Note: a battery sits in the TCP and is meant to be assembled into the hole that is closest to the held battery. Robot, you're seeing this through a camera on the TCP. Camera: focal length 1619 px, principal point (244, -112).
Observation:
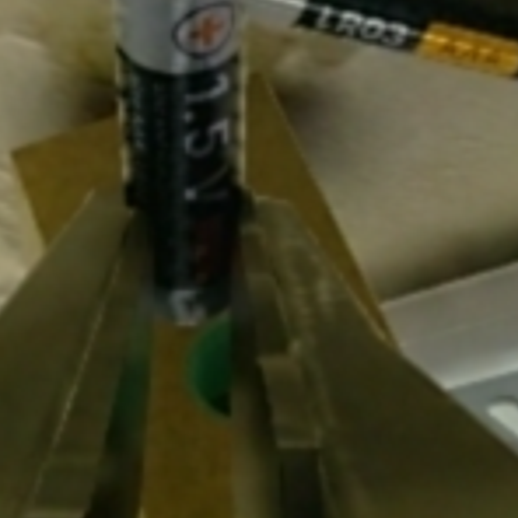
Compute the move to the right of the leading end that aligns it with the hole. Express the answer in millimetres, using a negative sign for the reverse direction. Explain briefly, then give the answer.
Leading end at (186, 278), hole at (245, 368)
Gap along the axis ≈ 23.0 mm
Pushed straight in, it lands at (185, 388)
Its miss has a component of 58.9 px to the left
Scale that way ≈ 9.77 px/mm
Offset = 58.9 / 9.77 = 6.0 mm
=> 6.0
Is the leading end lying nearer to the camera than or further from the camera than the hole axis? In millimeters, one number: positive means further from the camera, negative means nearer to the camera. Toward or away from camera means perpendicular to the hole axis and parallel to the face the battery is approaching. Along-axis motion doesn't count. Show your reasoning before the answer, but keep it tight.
Leading end at (186, 278), hole at (245, 368)
Gap along the axis ≈ 23.0 mm
Pushed straight in, it lands at (185, 388)
Its miss has a component of 22.6 px nearer to the camera
Scale that way ≈ 9.26 px/mm
Offset = 22.6 / 9.26 = 2.4 mm
=> -2.4
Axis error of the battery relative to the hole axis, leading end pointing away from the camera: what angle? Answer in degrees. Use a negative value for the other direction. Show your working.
If it were straight, the battery would be seen about 28° from end-on
It's seen about 36° from end-on
Its tail end leans 36 - 28 = 8° further from the camera, so its leading end points nearer to the camera
=> -8
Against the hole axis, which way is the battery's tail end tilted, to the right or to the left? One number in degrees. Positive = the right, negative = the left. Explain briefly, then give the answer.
Leading end at (186, 278)
30 mm back along its center line: (180, 50)
If it were straight, that would be at (186, 89)
The difference has a component of 7.6 px to the left
At about 12.78 px/mm, that's 7.6 / 12.78 = 0.6 mm
Its tail end leans asin(0.6 / 30) = 1° that way, so its leading end points to the right
=> -1
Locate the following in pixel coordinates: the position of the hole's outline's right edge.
(298, 369)
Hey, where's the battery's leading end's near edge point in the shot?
(183, 326)
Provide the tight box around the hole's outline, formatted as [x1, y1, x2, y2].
[192, 319, 298, 419]
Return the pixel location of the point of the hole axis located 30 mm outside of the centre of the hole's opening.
(254, 217)
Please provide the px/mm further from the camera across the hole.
9.2
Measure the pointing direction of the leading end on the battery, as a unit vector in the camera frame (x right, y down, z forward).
[-0.01, 0.76, 0.65]
